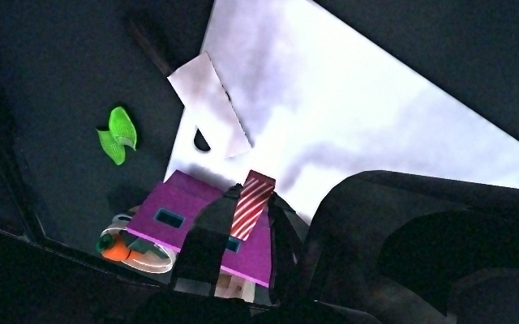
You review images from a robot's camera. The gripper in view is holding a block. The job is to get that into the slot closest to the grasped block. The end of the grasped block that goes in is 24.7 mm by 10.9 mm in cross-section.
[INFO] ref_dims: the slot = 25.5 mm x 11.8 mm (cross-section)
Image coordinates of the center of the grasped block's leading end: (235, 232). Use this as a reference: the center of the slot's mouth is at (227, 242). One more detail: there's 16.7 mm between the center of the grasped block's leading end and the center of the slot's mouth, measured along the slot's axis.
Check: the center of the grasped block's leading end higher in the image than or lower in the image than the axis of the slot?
higher
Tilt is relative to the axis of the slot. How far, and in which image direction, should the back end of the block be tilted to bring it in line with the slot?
1.8° to the left
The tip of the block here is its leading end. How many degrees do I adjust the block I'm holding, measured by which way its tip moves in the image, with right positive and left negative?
1.8°
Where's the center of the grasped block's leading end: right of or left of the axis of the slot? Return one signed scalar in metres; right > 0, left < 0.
+0.0044
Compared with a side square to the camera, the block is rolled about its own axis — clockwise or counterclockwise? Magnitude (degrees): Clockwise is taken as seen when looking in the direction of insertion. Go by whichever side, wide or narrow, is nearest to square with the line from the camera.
counterclockwise, 6.8 degrees
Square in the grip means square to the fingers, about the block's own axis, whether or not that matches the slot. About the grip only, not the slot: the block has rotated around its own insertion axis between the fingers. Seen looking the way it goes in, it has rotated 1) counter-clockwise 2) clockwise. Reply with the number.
2
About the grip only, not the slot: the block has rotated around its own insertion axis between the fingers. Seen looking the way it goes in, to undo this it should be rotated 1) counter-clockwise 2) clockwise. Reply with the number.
1
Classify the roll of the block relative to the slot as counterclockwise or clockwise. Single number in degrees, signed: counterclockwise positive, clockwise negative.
-1.0
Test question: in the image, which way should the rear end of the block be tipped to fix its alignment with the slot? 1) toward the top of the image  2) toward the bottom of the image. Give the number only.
2
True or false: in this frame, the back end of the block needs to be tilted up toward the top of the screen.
False
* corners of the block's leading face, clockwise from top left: (226, 224), (247, 232), (245, 241), (223, 232)
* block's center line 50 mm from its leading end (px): (252, 198)
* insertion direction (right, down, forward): [-0.36, 0.52, 0.78]
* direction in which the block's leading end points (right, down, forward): [-0.36, 0.79, 0.49]
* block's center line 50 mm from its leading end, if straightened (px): (251, 218)
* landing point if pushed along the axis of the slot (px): (231, 236)
